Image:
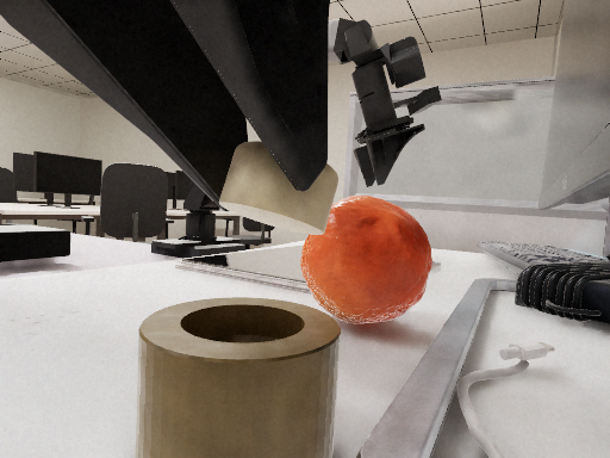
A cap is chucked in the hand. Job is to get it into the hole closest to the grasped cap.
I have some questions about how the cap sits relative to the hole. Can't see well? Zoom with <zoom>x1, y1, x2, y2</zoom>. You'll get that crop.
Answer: <zoom>160, 80, 470, 390</zoom>
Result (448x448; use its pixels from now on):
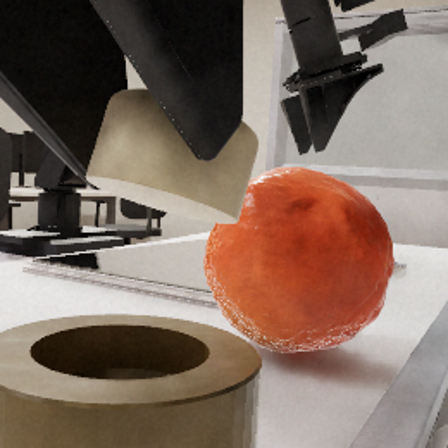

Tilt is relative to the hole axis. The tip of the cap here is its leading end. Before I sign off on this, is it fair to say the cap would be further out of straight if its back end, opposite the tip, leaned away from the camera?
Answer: Yes

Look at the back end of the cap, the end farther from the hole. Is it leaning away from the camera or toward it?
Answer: Away

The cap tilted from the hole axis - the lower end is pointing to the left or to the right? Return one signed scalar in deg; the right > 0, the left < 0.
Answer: -13

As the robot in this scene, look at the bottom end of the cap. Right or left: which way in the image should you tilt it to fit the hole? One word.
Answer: right

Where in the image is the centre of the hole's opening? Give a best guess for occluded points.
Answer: x=122, y=347

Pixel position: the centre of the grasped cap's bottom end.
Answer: x=162, y=202

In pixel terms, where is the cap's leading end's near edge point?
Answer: x=168, y=192

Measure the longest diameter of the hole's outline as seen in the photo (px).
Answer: 179

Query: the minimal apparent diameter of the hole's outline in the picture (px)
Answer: 55

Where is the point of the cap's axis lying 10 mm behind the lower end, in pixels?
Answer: x=176, y=152

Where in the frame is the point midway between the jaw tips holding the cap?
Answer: x=162, y=158

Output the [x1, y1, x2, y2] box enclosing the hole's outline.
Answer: [30, 324, 209, 379]

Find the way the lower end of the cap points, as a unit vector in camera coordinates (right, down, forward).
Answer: [-0.27, 0.96, -0.12]

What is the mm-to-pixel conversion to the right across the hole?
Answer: 5.1

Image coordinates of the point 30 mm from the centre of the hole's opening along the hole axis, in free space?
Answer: x=129, y=196

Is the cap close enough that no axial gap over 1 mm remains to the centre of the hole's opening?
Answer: No

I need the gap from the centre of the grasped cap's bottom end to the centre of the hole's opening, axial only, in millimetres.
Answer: 29.5

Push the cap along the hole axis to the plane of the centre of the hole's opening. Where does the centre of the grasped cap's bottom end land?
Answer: x=154, y=353

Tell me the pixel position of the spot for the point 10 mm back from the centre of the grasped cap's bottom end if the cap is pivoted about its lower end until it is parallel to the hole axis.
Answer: x=164, y=149
